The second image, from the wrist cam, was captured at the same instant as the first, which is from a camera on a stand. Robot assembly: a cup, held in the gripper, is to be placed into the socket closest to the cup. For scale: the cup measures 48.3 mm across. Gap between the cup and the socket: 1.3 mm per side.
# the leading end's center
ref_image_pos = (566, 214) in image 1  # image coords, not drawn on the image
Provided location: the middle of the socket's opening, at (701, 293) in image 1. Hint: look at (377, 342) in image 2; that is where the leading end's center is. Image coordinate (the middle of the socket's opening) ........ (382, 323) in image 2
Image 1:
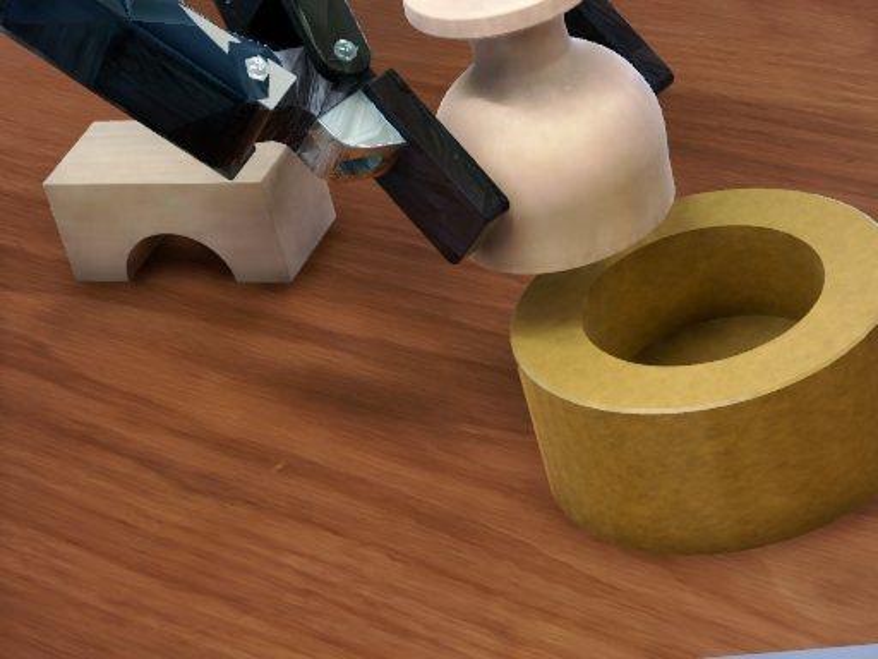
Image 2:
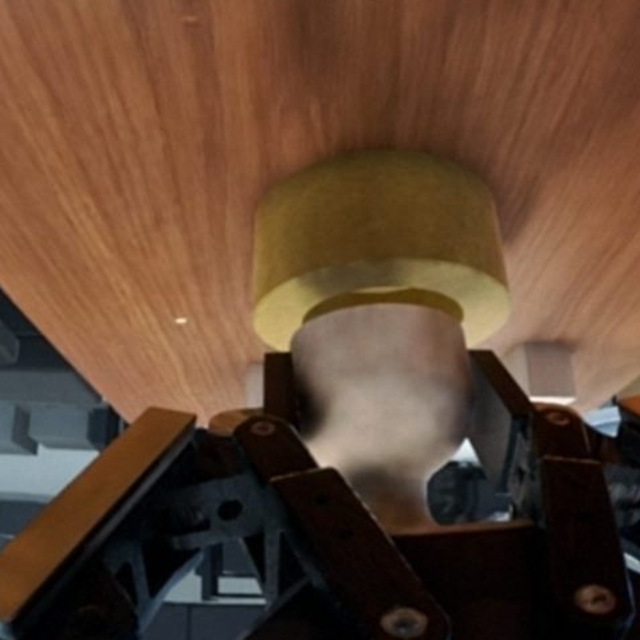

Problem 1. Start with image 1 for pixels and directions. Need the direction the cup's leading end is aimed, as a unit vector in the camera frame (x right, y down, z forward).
[0.25, 0.82, 0.51]
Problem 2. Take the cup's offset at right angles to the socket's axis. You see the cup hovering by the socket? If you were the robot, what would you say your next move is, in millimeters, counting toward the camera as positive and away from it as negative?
+15 mm
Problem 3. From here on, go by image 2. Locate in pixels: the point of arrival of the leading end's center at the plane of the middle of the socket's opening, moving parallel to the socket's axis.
(373, 283)
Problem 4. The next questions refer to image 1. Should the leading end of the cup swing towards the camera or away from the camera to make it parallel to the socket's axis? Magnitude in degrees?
1 degree away
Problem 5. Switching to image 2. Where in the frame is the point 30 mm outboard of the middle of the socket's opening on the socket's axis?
(388, 416)
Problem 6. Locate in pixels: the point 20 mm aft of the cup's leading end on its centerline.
(381, 414)
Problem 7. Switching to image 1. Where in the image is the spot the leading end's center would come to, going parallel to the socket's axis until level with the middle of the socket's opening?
(583, 282)
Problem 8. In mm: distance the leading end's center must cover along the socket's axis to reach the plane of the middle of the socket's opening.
17 mm
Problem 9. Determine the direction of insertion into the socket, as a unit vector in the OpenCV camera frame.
[0.23, 0.82, 0.53]
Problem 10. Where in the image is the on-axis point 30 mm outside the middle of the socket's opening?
(673, 170)
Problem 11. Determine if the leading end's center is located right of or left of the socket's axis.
left
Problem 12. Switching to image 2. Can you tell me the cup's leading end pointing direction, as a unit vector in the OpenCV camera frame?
[-0.01, -0.90, 0.44]
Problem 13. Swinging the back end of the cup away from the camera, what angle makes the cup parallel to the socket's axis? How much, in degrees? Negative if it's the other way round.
1
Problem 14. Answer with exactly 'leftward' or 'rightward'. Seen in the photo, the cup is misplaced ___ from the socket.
leftward
